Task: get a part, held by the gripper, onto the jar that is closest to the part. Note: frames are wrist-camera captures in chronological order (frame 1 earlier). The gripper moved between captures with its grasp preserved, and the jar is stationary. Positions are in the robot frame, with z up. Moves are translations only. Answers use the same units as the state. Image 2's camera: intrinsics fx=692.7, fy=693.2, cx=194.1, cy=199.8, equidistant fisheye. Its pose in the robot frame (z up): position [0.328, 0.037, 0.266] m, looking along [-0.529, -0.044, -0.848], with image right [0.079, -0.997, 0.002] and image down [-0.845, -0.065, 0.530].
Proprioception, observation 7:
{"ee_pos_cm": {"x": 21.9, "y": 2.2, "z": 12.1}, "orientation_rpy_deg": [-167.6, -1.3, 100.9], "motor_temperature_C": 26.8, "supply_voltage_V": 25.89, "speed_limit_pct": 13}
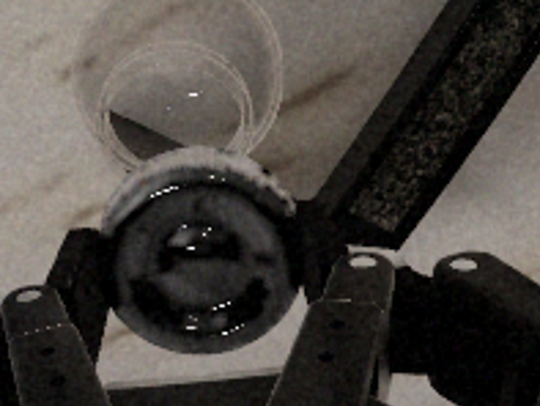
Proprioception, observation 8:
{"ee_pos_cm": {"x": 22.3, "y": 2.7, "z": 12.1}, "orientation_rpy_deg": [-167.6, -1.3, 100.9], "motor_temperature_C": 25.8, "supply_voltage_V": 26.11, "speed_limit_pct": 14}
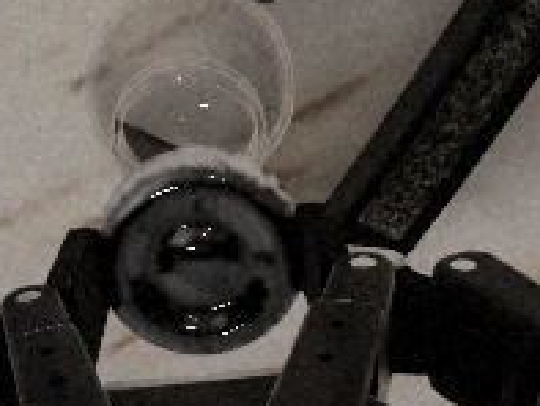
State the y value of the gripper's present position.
2.7 cm

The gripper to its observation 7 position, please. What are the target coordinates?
{"x": 21.9, "y": 2.2, "z": 12.1}
